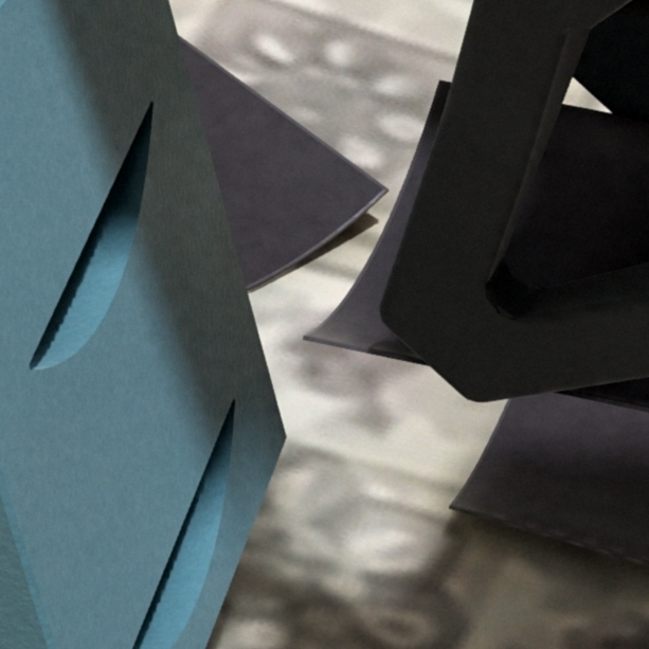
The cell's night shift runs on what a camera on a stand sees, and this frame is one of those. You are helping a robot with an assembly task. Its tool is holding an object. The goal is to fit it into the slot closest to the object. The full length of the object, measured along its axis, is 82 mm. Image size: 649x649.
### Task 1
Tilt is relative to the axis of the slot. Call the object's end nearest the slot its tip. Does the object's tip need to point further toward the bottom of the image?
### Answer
Yes
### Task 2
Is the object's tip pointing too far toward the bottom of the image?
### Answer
No
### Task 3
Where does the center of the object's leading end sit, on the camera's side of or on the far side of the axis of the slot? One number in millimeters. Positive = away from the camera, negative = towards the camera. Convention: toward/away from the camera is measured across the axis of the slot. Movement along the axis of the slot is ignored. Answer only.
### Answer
0
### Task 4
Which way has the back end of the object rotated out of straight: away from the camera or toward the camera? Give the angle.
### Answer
Away from the camera, 4°
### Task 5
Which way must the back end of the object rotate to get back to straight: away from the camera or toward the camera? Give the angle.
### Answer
Toward the camera, 4°
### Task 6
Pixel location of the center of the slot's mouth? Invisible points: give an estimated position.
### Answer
(103, 263)
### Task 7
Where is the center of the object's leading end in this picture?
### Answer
(372, 229)
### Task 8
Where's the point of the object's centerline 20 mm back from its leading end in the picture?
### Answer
(550, 265)
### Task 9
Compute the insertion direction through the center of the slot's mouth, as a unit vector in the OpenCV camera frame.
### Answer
[-0.94, 0.06, 0.35]
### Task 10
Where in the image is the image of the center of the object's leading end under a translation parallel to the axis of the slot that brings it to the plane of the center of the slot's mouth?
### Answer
(100, 245)
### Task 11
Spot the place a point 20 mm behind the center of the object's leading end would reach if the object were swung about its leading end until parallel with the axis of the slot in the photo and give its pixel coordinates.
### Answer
(551, 218)
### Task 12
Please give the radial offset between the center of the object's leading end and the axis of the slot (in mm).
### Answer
2 mm
